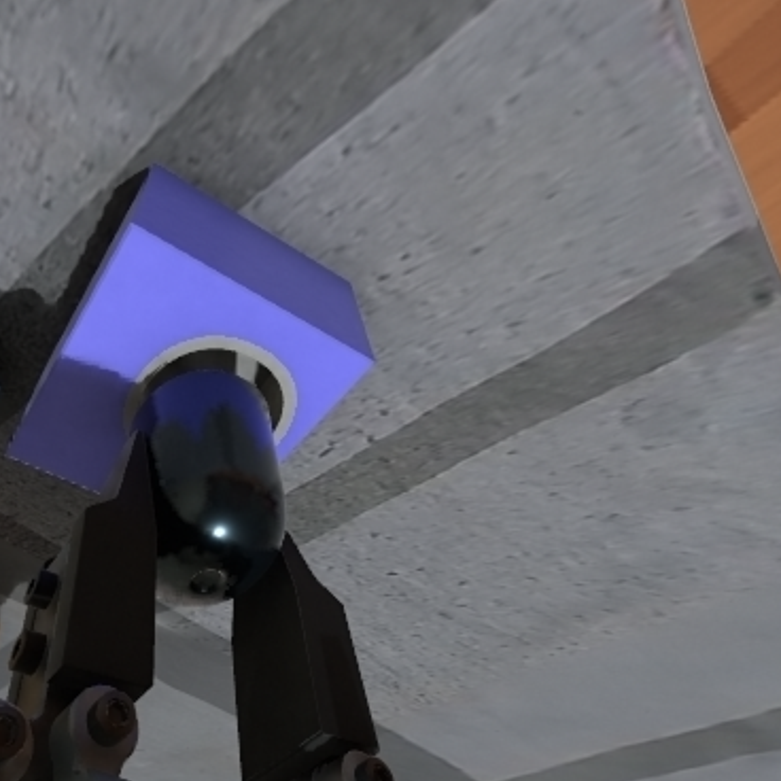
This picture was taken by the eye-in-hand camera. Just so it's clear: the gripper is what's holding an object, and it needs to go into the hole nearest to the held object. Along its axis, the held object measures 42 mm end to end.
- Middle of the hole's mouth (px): (208, 414)
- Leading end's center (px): (198, 430)
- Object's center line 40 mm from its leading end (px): (206, 574)
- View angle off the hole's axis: 39.9°
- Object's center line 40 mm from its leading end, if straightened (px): (185, 572)
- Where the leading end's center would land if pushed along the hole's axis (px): (200, 410)

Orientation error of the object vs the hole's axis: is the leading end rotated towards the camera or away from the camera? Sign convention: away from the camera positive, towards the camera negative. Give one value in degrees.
-0.5

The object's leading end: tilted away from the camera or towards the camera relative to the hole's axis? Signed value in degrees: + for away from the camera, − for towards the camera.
-0.5

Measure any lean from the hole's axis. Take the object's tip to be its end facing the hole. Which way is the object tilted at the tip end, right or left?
Left

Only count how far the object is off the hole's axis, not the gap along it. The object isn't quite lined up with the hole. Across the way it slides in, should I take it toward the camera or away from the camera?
away
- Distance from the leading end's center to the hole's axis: 3 mm
